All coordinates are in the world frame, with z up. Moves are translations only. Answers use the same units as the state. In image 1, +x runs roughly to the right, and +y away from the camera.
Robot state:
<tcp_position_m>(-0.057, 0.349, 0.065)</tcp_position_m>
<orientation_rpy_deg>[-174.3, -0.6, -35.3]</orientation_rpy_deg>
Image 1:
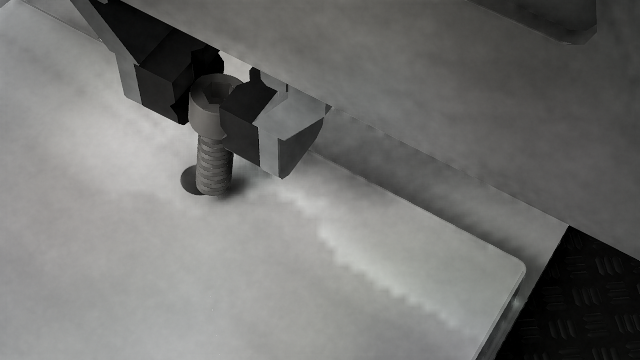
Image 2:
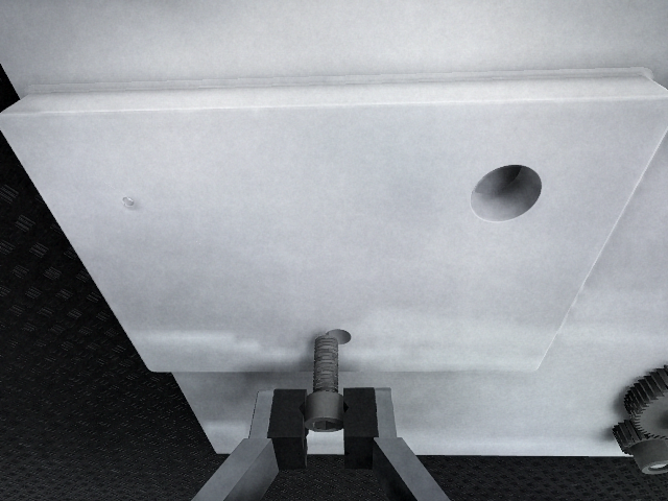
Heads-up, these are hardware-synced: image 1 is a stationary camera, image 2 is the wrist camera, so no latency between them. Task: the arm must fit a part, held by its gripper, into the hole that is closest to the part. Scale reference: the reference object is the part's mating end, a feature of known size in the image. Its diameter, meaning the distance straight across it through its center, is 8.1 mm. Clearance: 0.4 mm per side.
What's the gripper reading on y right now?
0.349
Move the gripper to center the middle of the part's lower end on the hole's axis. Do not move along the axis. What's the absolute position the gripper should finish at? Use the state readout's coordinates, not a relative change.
(-0.060, 0.352, 0.065)
